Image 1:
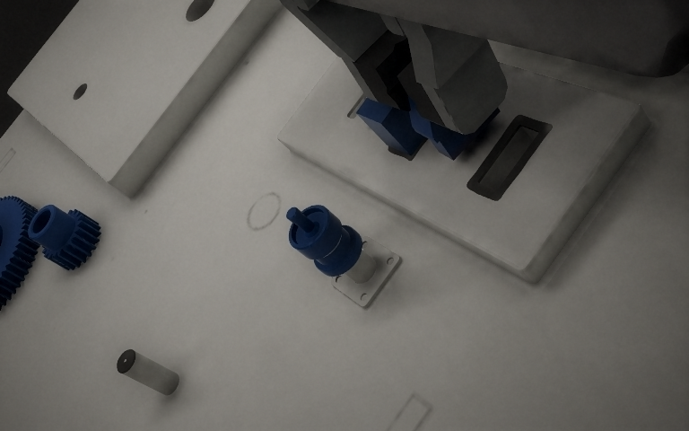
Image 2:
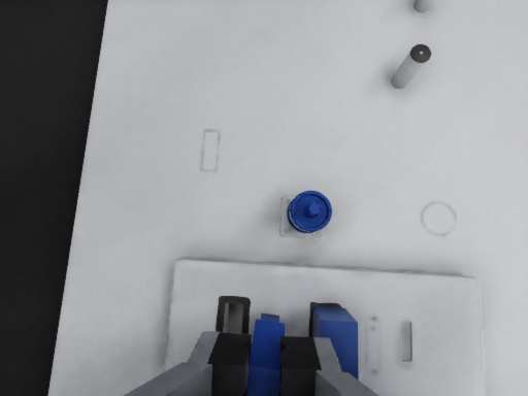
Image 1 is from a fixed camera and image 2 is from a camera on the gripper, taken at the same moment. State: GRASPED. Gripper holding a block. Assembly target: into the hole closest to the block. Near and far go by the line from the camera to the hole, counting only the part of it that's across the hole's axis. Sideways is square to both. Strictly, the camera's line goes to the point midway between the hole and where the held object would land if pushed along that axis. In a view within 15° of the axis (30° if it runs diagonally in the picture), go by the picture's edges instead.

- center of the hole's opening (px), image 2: (232,329)
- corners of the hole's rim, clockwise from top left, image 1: (519,123), (540,131), (496,191), (476,182)
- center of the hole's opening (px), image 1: (508,157)
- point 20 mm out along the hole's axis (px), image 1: (471,113)
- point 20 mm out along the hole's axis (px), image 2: (221,352)
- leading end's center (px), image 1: (469,131)
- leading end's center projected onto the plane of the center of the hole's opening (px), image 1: (475,139)
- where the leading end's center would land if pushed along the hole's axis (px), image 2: (267,336)

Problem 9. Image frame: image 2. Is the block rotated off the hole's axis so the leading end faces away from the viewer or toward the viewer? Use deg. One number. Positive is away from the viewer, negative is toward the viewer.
-5

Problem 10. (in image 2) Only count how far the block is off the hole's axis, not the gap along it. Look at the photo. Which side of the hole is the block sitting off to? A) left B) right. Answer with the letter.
B

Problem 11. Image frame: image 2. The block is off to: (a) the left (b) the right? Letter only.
b

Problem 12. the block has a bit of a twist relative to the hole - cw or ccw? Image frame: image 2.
cw

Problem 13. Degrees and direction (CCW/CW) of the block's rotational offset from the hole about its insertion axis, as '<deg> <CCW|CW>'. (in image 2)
5 CW
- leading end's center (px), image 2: (267,339)
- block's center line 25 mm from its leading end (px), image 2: (263,383)
